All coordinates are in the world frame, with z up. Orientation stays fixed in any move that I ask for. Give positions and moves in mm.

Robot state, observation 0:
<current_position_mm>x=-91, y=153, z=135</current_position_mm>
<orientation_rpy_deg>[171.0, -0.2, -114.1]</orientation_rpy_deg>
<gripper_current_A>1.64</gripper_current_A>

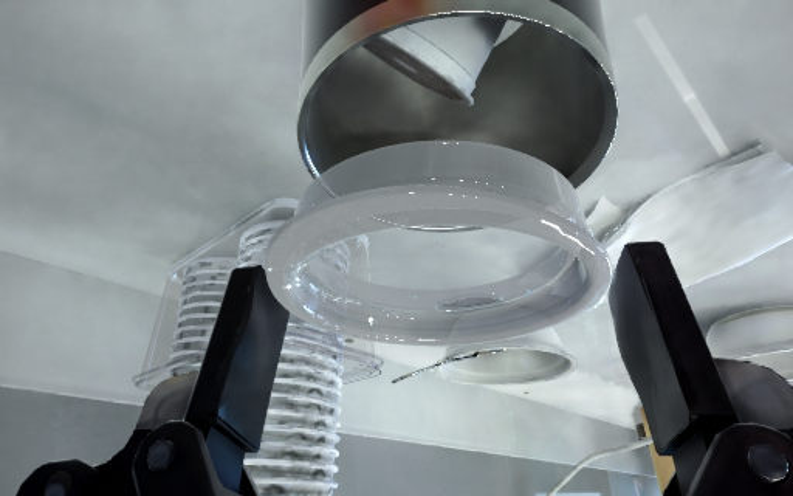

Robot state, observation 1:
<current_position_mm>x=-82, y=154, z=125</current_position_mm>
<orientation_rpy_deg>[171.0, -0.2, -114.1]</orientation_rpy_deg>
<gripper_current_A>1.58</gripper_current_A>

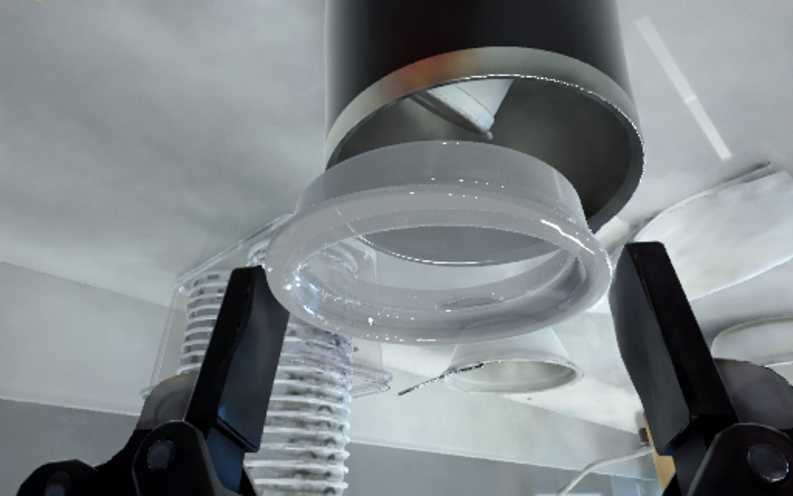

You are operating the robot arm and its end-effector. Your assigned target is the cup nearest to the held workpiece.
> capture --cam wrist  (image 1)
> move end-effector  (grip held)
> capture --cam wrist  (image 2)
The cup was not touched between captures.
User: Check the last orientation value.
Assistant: [171.0, -0.2, -114.1]
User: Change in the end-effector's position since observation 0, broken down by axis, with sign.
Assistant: x=9, y=1, z=-10
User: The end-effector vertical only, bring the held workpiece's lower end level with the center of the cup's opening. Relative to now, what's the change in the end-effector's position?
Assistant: x=0, y=0, z=-8
